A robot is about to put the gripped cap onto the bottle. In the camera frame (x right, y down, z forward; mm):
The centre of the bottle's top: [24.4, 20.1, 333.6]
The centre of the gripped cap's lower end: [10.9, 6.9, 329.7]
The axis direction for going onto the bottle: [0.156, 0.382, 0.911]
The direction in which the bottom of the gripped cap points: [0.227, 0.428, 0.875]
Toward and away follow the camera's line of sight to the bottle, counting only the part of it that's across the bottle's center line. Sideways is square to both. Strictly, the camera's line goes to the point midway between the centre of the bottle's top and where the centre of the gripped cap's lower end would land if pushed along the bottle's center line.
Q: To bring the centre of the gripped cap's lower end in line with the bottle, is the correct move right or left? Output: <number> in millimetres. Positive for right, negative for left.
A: 8.8
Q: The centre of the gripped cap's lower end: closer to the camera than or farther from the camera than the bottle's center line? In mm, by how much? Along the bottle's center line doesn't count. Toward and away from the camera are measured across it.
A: 13.3 mm farther
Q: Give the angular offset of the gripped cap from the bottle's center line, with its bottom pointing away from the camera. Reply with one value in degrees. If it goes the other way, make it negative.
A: -4
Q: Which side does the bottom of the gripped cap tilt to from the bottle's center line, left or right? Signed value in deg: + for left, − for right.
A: -3
